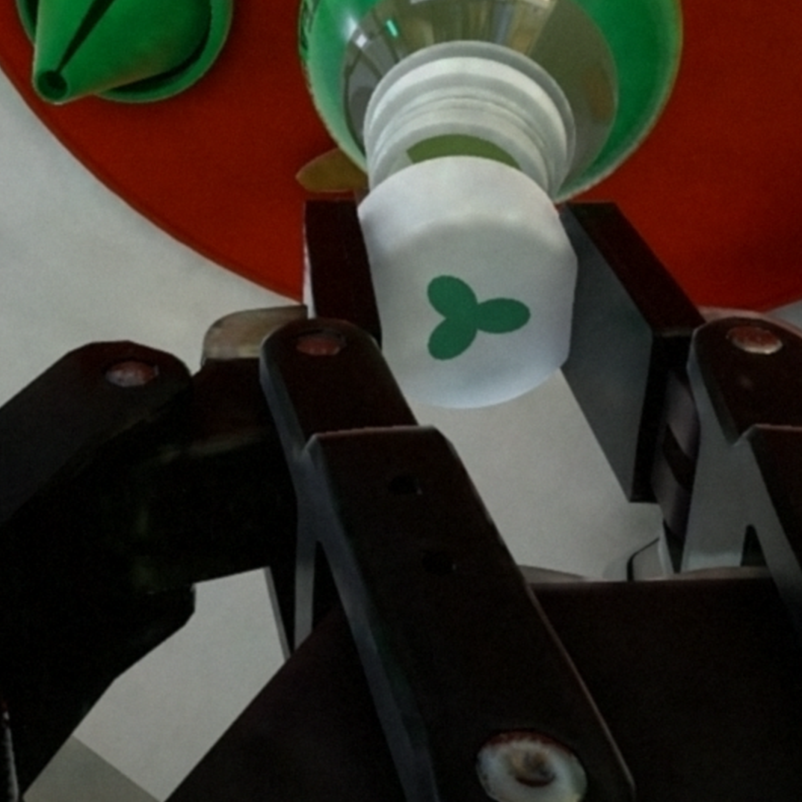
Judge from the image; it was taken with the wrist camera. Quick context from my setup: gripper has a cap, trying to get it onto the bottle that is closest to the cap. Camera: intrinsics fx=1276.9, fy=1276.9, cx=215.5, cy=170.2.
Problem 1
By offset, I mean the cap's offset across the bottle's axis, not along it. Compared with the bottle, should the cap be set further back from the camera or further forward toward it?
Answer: Further forward

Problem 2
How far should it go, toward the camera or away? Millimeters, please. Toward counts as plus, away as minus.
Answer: +2 mm
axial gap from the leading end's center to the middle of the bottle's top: 12 mm
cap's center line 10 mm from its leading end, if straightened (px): [444, 292]
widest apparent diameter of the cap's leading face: 223 px
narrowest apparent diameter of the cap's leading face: 187 px
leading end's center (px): [451, 251]

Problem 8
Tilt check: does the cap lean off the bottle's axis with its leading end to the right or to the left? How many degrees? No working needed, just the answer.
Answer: left, 13.1°

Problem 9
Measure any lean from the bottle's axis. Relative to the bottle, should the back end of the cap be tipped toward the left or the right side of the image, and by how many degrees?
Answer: Toward the left side, 13.1 degrees
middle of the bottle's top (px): [456, 199]

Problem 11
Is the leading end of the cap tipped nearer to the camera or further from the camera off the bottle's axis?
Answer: further
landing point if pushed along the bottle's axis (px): [458, 208]

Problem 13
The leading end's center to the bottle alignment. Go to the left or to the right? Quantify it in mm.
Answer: 0 mm
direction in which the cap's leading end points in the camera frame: [0.01, -0.45, 0.89]
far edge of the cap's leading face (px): [437, 343]
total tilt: 13.7°
